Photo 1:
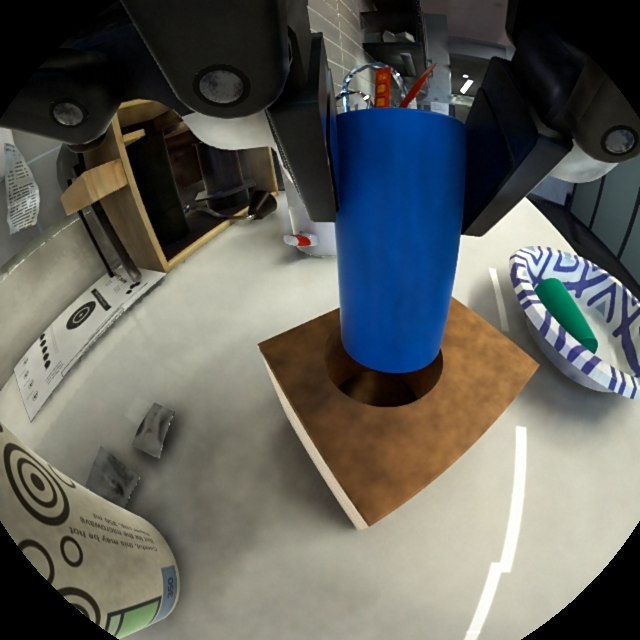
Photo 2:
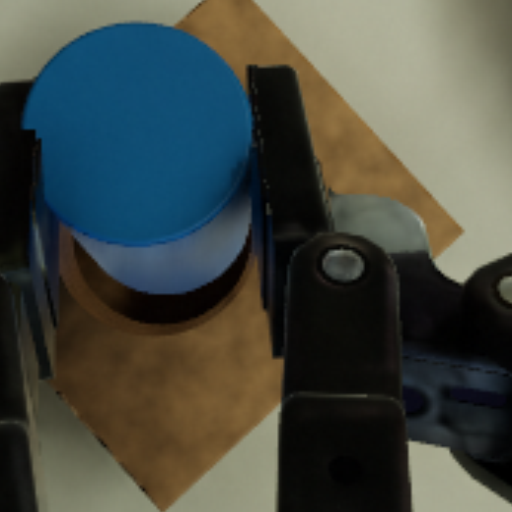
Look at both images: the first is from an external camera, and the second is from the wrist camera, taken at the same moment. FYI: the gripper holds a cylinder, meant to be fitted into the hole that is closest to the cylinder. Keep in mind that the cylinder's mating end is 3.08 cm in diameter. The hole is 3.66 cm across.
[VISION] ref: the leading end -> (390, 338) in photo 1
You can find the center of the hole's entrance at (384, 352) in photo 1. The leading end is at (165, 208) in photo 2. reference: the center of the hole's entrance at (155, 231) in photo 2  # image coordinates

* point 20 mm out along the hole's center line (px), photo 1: (390, 300)
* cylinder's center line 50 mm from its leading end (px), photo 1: (400, 160)
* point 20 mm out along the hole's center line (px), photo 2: (150, 229)
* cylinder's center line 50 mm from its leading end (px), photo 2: (148, 141)
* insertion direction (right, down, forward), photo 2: [-0.06, 0.14, 0.99]
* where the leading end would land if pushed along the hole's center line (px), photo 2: (165, 209)
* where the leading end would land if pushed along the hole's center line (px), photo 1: (390, 343)
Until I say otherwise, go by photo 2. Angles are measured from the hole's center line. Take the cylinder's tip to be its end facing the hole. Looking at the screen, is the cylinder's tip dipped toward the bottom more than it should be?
Yes
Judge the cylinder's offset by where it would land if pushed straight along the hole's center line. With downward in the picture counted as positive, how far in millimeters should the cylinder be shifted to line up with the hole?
+4.0 mm
